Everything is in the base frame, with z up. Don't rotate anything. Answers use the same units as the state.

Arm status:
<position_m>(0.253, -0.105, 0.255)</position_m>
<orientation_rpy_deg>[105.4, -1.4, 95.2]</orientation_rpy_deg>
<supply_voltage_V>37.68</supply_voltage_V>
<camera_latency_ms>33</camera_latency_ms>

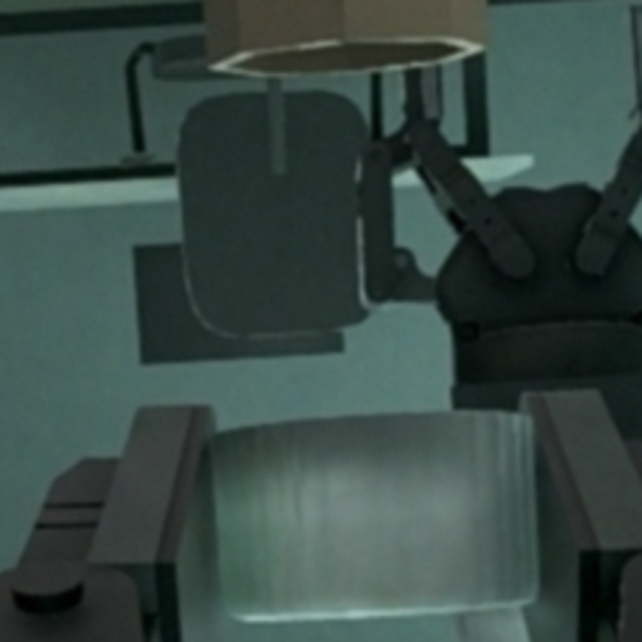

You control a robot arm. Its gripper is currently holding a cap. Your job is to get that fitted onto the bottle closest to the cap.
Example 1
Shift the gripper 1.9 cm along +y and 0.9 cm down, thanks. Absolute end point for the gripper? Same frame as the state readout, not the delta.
(0.253, -0.086, 0.246)
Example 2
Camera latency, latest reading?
33 ms
